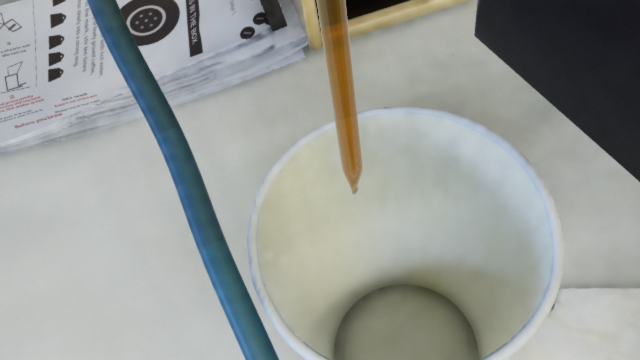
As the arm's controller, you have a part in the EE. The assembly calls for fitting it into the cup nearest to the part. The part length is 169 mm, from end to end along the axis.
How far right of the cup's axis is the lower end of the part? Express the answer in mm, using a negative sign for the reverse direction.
-11.0
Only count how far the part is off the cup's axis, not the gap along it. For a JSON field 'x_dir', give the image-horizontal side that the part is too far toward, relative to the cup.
left
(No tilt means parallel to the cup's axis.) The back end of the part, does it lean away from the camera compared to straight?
Yes
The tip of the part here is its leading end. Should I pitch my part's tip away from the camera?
Yes.
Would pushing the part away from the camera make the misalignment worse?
Yes
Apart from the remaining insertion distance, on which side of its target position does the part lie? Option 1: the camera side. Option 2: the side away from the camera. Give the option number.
2
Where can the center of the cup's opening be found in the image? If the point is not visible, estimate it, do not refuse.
(398, 227)
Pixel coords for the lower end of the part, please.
(355, 188)
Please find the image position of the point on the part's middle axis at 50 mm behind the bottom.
(338, 55)
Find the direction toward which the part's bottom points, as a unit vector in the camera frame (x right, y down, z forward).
[0.12, 0.58, 0.81]
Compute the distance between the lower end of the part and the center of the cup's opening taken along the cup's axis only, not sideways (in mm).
9.3 mm
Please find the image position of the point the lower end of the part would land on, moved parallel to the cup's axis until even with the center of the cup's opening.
(357, 205)
